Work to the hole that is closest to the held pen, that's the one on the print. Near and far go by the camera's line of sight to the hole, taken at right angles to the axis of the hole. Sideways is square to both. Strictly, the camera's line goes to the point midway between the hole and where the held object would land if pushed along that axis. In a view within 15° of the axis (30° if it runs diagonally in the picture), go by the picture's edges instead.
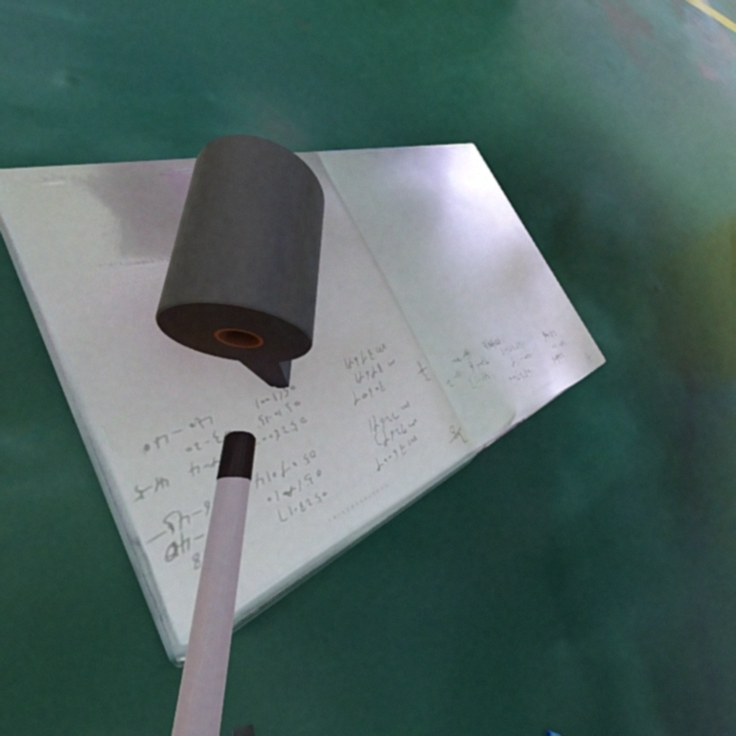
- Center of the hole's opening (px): [239, 338]
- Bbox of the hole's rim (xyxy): [218, 330, 259, 346]
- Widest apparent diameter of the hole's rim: 42 px
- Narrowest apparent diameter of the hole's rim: 14 px
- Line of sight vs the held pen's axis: 71°
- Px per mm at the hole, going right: 3.6
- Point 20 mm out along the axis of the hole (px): [228, 405]
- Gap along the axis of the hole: 28 mm
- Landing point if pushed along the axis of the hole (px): [254, 340]
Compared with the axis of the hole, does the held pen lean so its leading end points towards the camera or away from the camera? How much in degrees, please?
Away, 13°
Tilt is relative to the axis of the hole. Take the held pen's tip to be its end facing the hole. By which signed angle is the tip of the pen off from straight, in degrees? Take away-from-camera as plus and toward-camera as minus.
+13°
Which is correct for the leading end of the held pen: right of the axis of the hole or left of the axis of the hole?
Right
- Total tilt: 13°
